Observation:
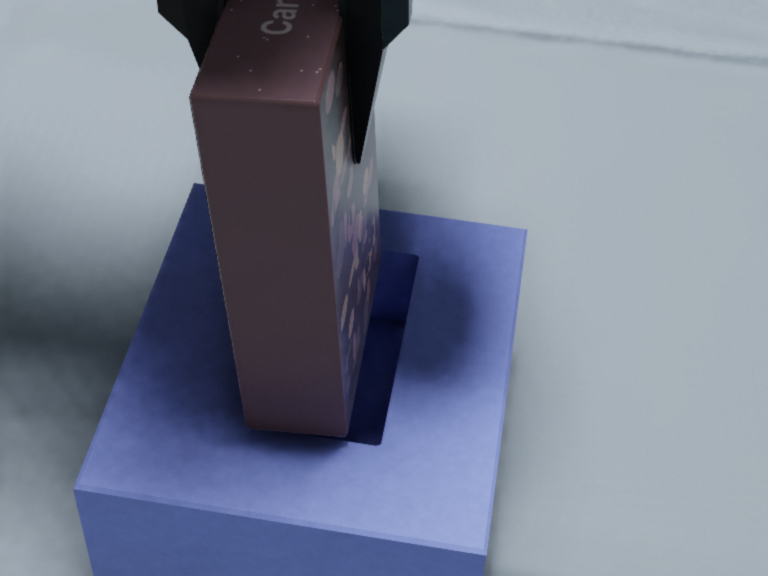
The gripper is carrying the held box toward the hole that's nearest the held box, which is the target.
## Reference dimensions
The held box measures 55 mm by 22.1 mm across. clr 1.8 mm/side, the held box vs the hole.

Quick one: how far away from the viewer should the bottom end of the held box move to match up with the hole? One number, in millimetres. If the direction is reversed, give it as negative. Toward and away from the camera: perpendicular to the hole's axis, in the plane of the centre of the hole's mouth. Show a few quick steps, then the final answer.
Leading end at (317, 339), hole at (346, 336)
Gap along the axis ≈ 1.3 mm
Pushed straight in, it lands at (317, 342)
Its miss has a component of 6.8 px toward the viewer
Scale that way ≈ 3.3 px/mm
Offset = 6.8 / 3.3 = 2.1 mm
Answer: 2.1
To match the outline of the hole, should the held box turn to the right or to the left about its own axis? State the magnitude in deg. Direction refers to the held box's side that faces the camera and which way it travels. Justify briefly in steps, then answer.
Across its leading end, its midline runs from (269, 335) to (365, 342)
Matched to the hole, that would run from (270, 334) to (365, 343)
So it's rolled about 2° to the right
Answer: 2 deg left
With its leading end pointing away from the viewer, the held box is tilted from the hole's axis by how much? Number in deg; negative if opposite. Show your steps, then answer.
If it were straight, the held box would be seen about 41° from end-on
It's seen about 42° from end-on
Its top leans 42 - 41 = 1° away from the viewer, so its leading end points toward the viewer
Answer: -1
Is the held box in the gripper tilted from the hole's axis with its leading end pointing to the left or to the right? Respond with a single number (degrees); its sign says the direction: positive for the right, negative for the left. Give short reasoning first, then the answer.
Leading end at (317, 339)
50 mm back along its center line: (300, 171)
If it were straight, that would be at (317, 174)
The difference has a component of 17.3 px to the left
At about 5.01 px/mm, that's 17.3 / 5.01 = 3.5 mm
Its top leans asin(3.5 / 50) = 4° that way, so its leading end points to the right
Answer: 4
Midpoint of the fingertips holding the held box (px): (301, 157)
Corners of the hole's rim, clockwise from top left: (316, 240), (419, 255), (380, 446), (262, 428)
